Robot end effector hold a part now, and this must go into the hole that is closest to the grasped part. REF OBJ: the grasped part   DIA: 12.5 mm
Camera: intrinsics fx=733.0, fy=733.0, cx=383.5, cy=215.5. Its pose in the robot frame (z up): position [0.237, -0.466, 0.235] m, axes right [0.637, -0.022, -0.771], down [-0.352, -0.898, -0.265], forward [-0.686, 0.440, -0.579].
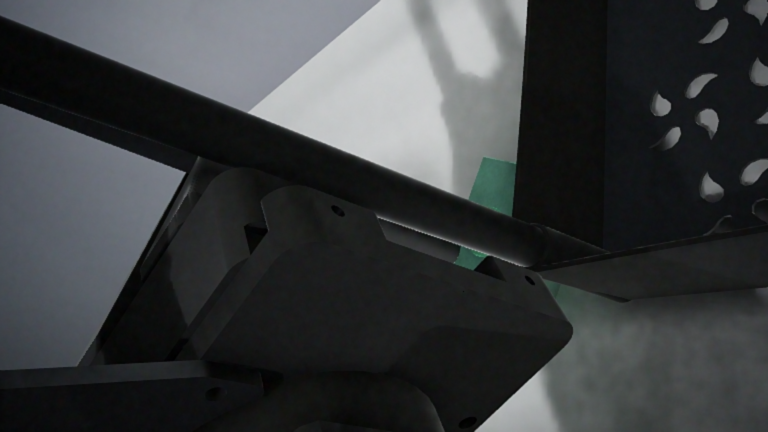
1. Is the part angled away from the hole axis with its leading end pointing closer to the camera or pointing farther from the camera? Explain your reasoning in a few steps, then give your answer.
Leading end at (449, 251)
30 mm back along its center line: (381, 224)
If it were straight, that would be at (382, 229)
The difference has a component of 2.1 px farther from the camera
At about 1.79 px/mm, that's 2.1 / 1.79 = 1.2 mm
Its rear end leans asin(1.2 / 30) = 2° that way, so its leading end points closer to the camera
Answer: closer
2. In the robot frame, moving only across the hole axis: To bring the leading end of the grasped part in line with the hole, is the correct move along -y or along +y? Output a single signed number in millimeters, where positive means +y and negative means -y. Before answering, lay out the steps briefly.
Move down in the image ≈ -10.7 mm, along [-0.54, -0.84, 0.00]
Move farther from the camera ≈ 0.0 mm, along [-0.84, 0.54, 0.00]
y: -10.7 × -0.84 + 0.0 × 0.54 = 9.0 mm
Answer: 9.0
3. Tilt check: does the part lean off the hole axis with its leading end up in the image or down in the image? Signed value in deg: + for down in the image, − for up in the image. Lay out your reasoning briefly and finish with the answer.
Leading end at (449, 251)
30 mm back along its center line: (381, 224)
If it were straight, that would be at (382, 229)
The difference has a component of 3.9 px up in the image
At about 3.08 px/mm, that's 3.9 / 3.08 = 1.3 mm
Its rear end leans asin(1.3 / 30) = 2° that way, so its leading end points down in the image
Answer: 2
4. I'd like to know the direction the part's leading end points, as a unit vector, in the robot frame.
[0.01, -0.06, -1.00]
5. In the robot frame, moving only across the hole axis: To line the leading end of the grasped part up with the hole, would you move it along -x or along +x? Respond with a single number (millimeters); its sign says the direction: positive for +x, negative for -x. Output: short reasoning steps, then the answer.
Move down in the image ≈ -10.7 mm, along [-0.54, -0.84, 0.00]
Move farther from the camera ≈ 0.0 mm, along [-0.84, 0.54, 0.00]
x: -10.7 × -0.54 + 0.0 × -0.84 = 5.8 mm
Answer: 5.8
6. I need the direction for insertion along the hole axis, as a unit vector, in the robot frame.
[0.00, 0.00, -1.00]
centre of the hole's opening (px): (485, 231)
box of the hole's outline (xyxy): [467, 207, 505, 256]
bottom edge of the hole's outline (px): (477, 256)
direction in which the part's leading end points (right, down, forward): [0.78, 0.31, 0.55]
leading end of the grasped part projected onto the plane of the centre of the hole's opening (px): (476, 260)
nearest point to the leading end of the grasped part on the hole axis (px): (459, 222)
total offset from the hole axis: 10.7 mm
